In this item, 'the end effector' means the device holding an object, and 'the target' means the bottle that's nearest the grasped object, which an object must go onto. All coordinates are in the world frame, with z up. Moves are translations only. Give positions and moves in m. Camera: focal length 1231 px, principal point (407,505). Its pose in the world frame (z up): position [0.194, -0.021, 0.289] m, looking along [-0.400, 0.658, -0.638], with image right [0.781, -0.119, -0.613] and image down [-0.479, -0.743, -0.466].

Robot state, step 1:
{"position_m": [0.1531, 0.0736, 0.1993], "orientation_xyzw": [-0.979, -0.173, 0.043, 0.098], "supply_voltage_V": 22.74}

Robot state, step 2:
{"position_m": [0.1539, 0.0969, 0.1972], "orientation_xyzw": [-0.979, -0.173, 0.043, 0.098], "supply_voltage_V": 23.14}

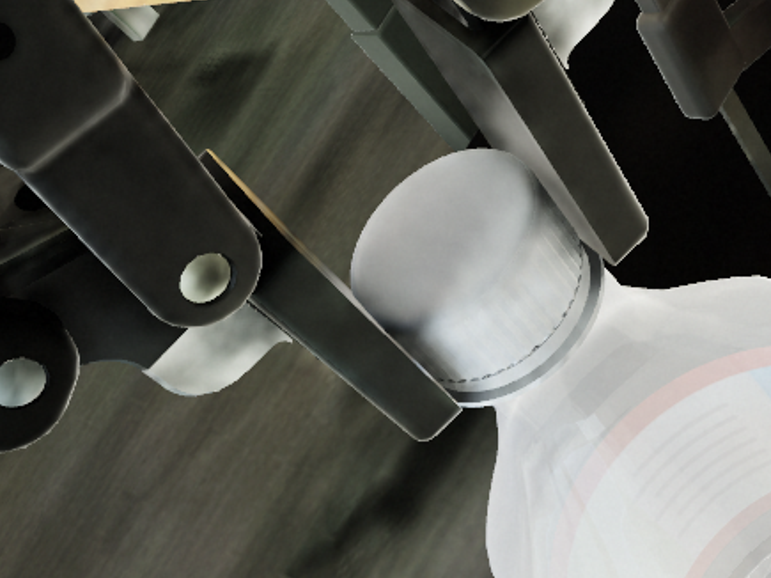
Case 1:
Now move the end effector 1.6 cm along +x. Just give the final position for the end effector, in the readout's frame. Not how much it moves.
[0.1699, 0.0969, 0.1972]
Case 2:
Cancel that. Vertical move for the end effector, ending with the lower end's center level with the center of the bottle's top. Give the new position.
[0.1539, 0.0969, 0.1851]
